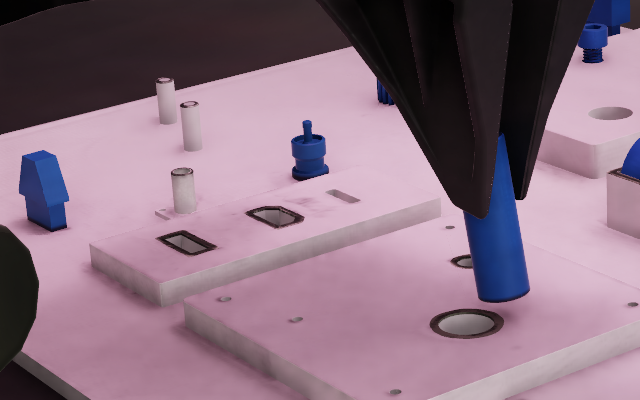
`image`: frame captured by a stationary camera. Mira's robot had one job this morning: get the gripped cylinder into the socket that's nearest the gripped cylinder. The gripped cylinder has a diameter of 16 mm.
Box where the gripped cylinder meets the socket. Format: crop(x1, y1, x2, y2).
crop(380, 120, 640, 380)
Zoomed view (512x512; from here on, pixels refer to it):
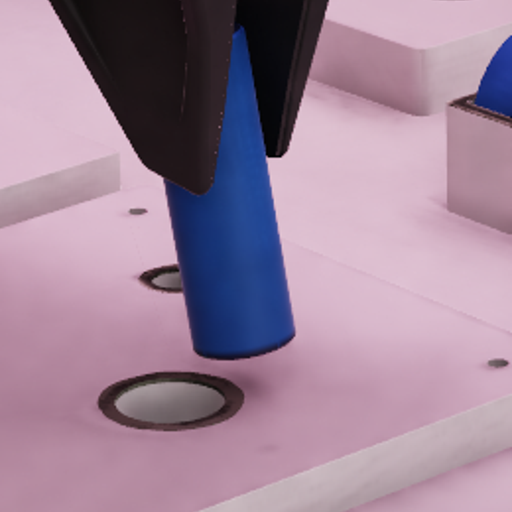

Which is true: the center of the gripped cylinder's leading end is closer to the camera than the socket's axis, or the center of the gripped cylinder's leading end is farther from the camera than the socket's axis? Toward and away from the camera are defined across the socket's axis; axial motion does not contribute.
farther

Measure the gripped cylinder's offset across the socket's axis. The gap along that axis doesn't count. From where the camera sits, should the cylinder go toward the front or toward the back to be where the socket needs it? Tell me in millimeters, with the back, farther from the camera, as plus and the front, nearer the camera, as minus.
-5.2 mm
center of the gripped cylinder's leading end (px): (245, 343)
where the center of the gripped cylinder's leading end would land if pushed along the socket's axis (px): (246, 383)
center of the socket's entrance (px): (170, 400)
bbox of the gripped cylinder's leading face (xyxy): [193, 325, 296, 361]

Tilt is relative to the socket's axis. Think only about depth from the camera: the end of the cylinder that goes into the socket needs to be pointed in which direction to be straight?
Away from the camera

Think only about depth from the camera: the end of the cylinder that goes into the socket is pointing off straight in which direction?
Toward the camera
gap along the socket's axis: 6.7 mm

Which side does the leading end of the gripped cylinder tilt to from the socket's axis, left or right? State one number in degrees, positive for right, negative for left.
+7
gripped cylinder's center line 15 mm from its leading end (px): (228, 251)
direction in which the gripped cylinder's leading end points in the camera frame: [0.19, 0.95, 0.24]
